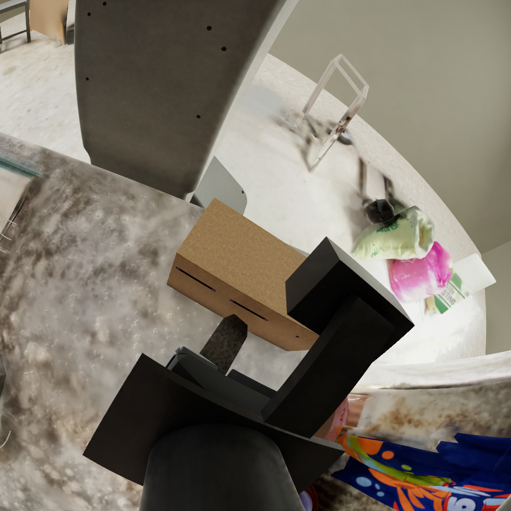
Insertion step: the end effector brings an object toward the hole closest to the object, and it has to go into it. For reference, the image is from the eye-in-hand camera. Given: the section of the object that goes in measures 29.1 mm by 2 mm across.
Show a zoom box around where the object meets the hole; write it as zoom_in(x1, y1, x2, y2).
zoom_in(200, 300, 300, 400)
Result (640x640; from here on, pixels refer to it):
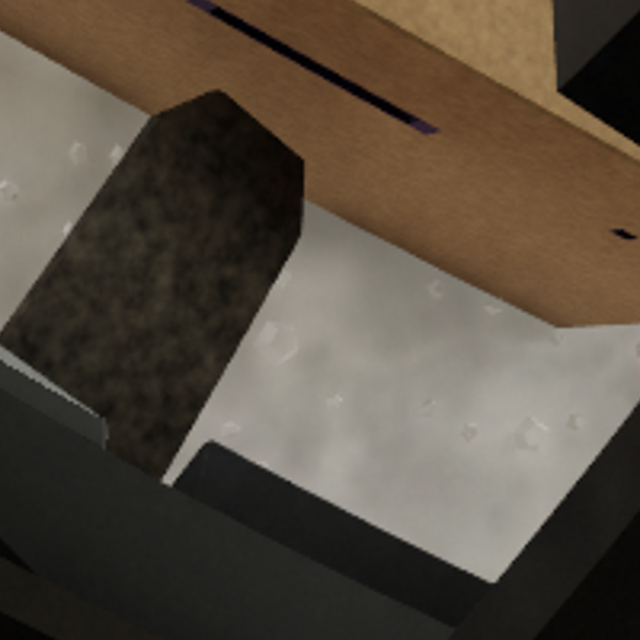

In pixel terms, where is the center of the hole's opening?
[315, 67]

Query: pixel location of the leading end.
[260, 125]

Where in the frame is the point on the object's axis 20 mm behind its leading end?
[178, 256]

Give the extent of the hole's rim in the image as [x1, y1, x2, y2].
[207, 6, 420, 124]

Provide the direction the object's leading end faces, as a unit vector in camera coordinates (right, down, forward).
[0.48, -0.73, 0.48]

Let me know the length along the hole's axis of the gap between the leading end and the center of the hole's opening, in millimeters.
10

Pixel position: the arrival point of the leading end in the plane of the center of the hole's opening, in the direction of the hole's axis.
[292, 56]

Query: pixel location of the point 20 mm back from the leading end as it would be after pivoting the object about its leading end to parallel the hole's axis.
[194, 265]

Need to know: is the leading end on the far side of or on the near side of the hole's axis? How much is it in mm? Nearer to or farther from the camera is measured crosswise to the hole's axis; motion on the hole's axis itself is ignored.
1 mm to the near side

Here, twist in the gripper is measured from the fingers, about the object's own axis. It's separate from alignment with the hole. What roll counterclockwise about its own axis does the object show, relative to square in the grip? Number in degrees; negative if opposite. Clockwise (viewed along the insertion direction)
-17.3

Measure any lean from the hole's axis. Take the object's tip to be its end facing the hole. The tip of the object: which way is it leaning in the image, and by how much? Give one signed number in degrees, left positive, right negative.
-6.4°

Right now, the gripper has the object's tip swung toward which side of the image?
Right

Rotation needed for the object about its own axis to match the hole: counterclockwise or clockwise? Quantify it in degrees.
19.0° counterclockwise

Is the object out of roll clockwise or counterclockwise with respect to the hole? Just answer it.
clockwise
